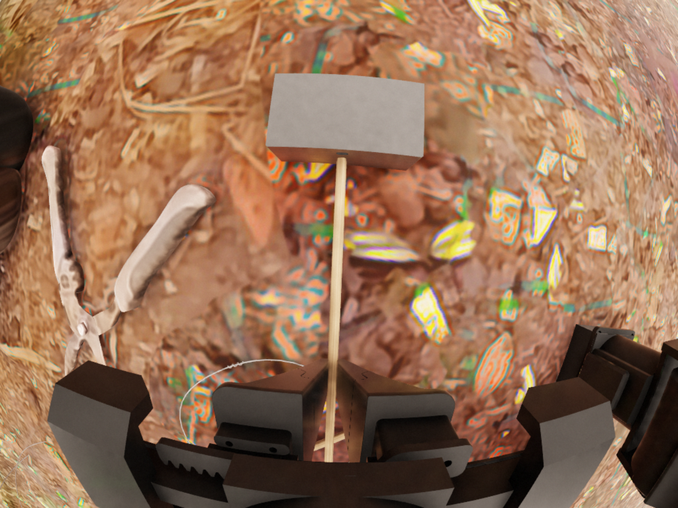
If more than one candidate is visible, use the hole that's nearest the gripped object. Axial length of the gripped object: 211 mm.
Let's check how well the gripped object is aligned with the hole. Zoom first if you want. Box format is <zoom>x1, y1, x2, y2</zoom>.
<zoom>290, 110, 390, 210</zoom>
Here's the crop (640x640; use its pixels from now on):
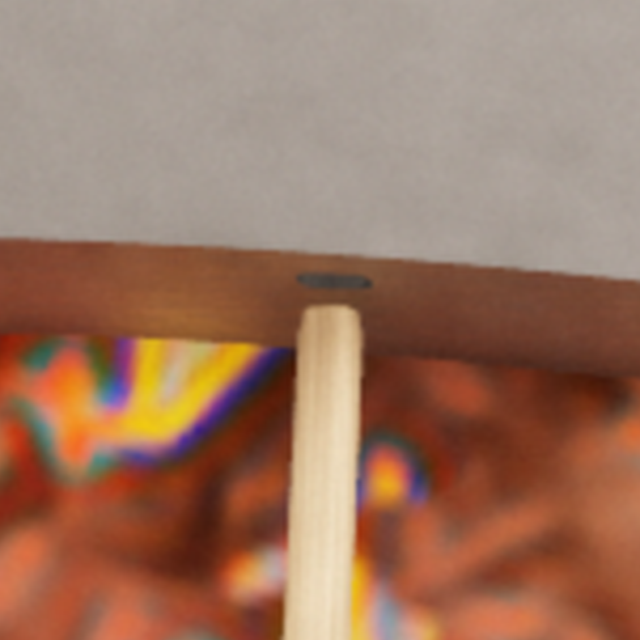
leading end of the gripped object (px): [331, 313]

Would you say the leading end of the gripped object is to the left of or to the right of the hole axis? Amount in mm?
left, 0.1 mm
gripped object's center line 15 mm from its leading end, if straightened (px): [317, 495]

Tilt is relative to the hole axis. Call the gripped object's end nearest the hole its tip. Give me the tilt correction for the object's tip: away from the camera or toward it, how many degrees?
Toward the camera, 5°

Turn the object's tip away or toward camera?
toward

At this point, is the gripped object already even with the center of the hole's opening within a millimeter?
yes
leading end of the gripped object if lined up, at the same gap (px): [333, 291]

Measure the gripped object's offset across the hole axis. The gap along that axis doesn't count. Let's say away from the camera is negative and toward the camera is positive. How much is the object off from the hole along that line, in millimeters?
-7.8 mm

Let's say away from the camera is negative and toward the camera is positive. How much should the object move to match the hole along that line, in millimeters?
+7.8 mm
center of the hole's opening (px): [334, 281]
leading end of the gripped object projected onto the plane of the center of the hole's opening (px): [332, 303]
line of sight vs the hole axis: 76 deg
